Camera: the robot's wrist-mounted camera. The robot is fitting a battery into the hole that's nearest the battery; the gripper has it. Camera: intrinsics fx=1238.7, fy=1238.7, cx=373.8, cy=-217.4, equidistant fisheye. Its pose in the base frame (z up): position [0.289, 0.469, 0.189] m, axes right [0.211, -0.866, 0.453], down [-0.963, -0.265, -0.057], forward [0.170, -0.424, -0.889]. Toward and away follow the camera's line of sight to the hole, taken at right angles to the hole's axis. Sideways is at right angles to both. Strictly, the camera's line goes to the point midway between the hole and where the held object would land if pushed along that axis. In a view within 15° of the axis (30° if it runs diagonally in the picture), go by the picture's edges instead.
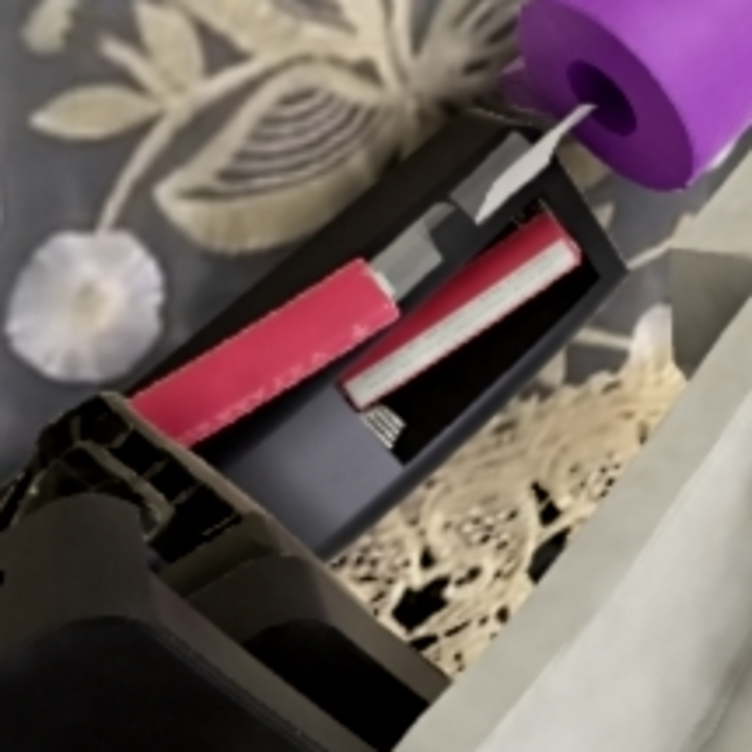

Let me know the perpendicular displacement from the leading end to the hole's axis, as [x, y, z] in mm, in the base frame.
[-0.5, -0.5, -1.6]
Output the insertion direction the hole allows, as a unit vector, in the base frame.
[0.71, -0.70, 0.00]
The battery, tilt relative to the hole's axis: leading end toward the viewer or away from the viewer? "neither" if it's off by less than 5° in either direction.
toward
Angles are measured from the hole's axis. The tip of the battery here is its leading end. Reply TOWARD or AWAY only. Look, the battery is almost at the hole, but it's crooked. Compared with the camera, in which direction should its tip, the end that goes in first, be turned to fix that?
AWAY
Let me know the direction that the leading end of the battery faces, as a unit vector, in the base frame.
[0.71, -0.66, 0.24]
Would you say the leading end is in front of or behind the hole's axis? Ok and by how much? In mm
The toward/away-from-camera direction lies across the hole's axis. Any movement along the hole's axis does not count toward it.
in front, 2 mm
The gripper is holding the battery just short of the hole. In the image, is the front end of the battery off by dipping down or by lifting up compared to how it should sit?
down
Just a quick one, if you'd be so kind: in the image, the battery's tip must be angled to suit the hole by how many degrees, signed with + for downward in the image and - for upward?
-6°
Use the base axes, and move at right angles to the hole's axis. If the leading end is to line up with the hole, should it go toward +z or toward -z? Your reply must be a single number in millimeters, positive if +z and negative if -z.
-2
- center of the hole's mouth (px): [601, 98]
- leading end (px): [387, 281]
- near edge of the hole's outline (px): [616, 85]
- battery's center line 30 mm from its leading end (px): [212, 391]
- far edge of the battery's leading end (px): [388, 282]
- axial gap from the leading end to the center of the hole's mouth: 45 mm
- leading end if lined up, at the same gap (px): [384, 282]
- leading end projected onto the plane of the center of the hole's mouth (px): [605, 96]
